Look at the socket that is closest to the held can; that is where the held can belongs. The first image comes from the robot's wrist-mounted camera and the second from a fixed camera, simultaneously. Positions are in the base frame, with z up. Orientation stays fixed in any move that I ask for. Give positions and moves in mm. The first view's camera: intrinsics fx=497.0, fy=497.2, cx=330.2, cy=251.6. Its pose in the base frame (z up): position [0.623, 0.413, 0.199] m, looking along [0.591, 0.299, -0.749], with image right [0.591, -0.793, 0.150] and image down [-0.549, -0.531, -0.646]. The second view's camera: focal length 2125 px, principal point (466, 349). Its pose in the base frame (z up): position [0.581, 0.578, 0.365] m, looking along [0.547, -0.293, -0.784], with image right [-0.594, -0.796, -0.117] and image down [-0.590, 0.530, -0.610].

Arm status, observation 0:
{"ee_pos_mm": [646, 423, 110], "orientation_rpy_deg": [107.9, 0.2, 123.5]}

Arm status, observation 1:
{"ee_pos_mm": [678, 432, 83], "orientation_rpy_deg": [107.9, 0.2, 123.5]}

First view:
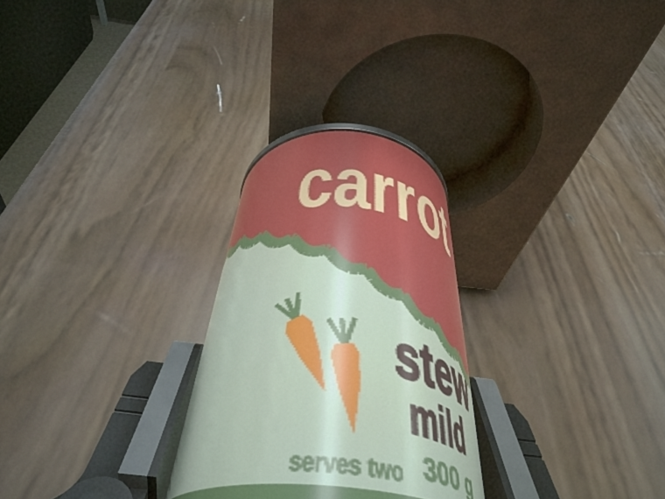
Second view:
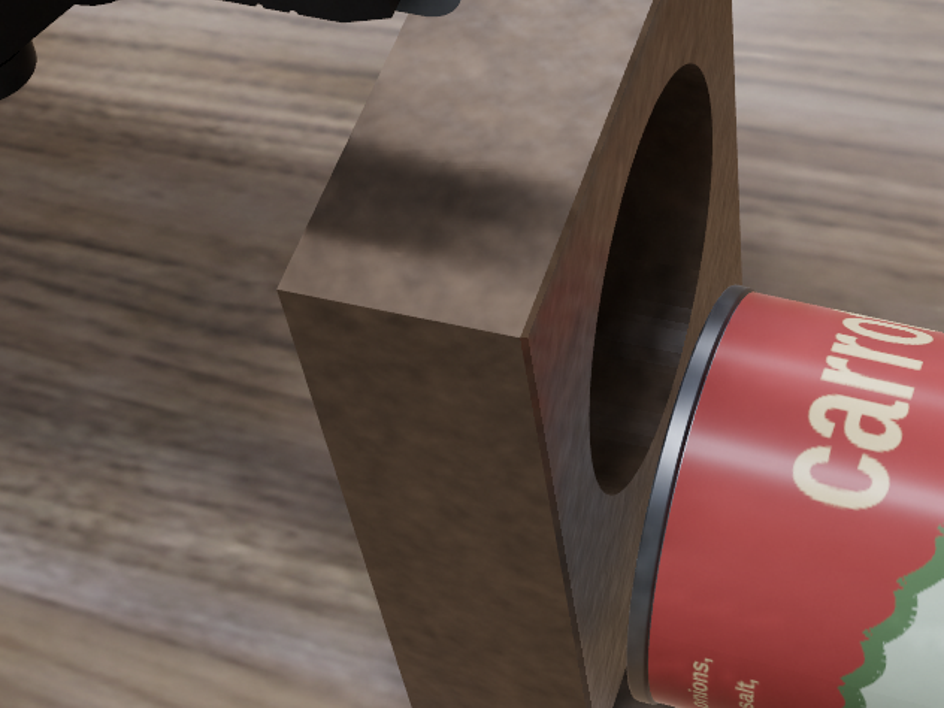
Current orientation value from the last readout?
[107.9, 0.2, 123.5]
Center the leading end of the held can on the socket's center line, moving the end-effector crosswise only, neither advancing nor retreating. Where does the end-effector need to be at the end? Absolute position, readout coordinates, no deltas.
[690, 414, 105]
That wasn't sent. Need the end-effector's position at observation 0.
[646, 423, 110]
